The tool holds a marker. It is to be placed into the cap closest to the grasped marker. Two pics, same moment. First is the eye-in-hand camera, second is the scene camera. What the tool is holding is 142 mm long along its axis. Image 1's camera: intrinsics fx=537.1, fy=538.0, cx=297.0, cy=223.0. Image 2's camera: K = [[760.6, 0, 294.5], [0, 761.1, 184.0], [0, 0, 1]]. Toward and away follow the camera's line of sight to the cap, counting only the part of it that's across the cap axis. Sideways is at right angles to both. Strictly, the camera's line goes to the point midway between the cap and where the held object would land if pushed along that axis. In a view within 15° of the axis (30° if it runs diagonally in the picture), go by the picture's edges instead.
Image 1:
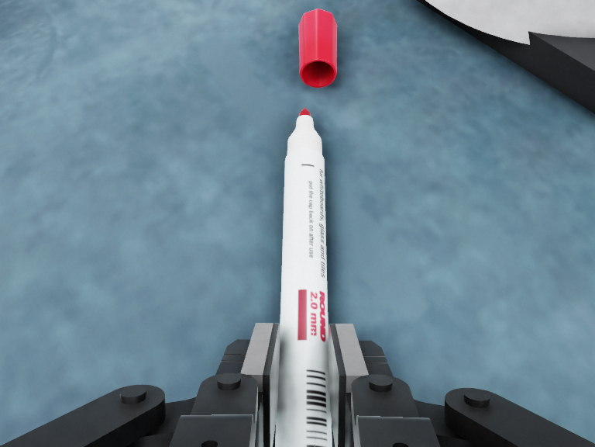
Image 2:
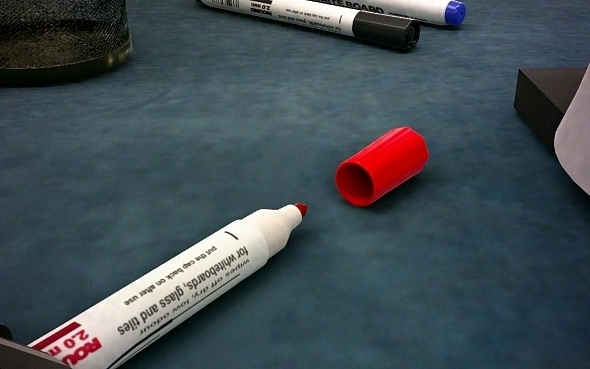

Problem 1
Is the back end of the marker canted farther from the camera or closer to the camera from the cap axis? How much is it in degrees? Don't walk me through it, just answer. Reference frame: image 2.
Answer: 0 degrees
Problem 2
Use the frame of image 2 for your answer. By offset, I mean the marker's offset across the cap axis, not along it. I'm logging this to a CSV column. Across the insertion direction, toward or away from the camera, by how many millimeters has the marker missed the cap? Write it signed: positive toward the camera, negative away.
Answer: -5.0
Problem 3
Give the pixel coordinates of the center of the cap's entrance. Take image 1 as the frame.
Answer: (318, 74)
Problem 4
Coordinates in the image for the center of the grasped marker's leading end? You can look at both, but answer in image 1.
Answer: (304, 109)
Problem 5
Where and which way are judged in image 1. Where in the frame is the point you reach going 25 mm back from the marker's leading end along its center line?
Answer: (304, 158)
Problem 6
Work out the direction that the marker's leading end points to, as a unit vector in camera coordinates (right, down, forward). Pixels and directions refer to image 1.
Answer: [0.01, -0.84, 0.55]
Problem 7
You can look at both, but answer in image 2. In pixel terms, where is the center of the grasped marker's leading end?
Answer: (305, 206)
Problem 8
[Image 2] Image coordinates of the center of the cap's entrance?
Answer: (355, 184)
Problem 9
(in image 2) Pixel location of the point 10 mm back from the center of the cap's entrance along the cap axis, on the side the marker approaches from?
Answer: (336, 196)
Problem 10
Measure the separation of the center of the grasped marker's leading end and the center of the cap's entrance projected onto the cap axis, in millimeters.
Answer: 18.5
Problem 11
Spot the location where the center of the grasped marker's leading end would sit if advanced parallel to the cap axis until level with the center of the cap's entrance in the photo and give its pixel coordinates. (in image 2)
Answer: (340, 184)
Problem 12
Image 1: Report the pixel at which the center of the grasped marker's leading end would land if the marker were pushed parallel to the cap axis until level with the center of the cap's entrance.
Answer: (305, 77)
